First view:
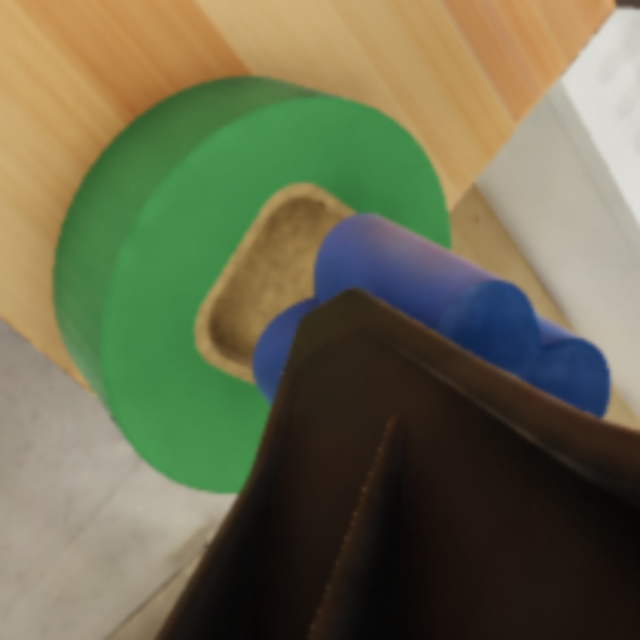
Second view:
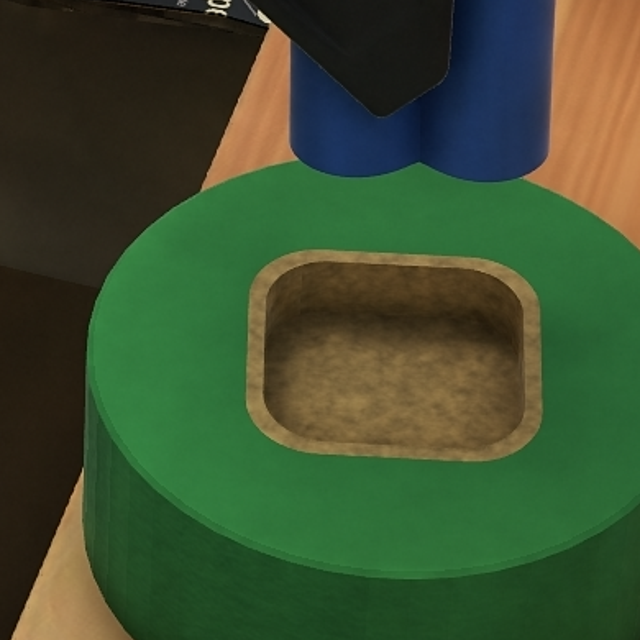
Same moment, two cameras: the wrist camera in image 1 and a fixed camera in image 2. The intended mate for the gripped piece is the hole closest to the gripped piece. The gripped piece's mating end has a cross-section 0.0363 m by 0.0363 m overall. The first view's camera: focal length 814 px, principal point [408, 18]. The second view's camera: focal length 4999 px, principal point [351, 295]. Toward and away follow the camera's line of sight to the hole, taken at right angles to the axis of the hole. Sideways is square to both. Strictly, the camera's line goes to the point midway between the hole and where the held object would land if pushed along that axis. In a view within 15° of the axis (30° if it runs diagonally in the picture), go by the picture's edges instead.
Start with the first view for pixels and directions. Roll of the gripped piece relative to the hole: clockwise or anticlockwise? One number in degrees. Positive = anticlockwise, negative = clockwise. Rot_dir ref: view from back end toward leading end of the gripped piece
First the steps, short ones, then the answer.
Across its leading end, its midline runs from [309, 424] to [421, 244]
Matched to the hole, that would run from [311, 425] to [419, 242]
So it's rolled about 2° clockwise
Final answer: -2
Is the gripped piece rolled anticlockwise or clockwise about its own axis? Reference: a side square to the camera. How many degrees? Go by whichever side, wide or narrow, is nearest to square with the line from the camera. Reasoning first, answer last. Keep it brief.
Across its leading end, its midline runs from [309, 424] to [421, 244]
Square to the camera, that would run from [304, 420] to [425, 248]
So it's rolled about 4° anticlockwise
Final answer: 4° anticlockwise
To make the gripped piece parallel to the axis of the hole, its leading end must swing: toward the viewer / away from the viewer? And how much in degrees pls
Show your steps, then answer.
If it were straight, the gripped piece would be seen about 43° from end-on
It's seen about 35° from end-on
Its back end leans 43 - 35 = 8° toward the viewer, so its leading end points away from the viewer
Final answer: 8° toward
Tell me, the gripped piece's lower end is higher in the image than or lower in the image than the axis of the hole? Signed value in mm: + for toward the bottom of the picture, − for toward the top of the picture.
-0.9
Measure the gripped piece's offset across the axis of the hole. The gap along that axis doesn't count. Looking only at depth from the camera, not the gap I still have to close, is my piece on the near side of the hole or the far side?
It's on the near side.
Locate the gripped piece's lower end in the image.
[367, 331]
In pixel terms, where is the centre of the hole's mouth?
[302, 293]
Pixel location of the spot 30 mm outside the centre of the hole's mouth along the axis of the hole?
[382, 347]
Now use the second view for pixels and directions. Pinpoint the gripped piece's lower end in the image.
[421, 110]
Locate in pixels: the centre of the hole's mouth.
[394, 353]
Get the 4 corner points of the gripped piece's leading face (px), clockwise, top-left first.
[298, 37], [550, 46], [549, 186], [285, 176]
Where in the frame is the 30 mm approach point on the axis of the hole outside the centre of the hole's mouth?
[407, 198]
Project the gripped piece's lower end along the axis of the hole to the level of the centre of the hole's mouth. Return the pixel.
[405, 299]
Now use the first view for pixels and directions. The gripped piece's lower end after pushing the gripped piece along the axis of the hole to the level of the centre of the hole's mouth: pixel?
[270, 266]
